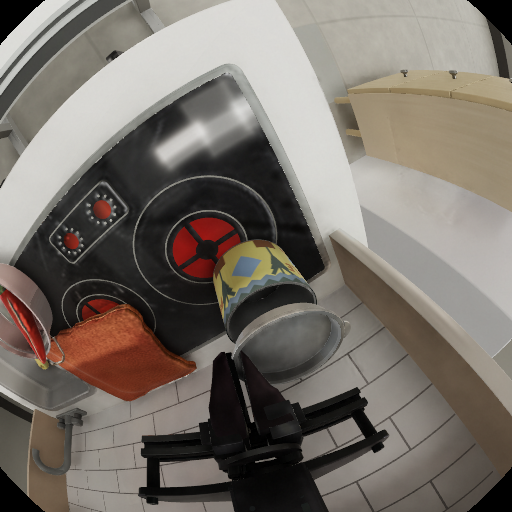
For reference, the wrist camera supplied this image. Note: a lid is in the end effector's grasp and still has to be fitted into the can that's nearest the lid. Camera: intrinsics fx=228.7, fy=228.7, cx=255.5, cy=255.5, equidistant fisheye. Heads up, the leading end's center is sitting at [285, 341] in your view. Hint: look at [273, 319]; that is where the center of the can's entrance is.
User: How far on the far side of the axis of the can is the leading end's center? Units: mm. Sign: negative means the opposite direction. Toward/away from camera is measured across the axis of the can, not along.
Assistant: -6.7
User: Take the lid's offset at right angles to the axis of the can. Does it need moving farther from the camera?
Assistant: Yes.
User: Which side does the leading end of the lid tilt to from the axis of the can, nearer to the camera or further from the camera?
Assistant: further
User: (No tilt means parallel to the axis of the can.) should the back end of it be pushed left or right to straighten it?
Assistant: right
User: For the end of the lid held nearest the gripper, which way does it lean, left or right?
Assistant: left
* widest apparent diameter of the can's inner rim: 90 px
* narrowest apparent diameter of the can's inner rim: 55 px
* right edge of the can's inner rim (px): [313, 299]
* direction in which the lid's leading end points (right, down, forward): [-0.24, -0.47, 0.85]
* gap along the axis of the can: 23.1 mm
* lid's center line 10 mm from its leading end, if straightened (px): [292, 355]
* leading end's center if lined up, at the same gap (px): [287, 347]
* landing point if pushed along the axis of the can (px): [271, 313]
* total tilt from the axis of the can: 5°
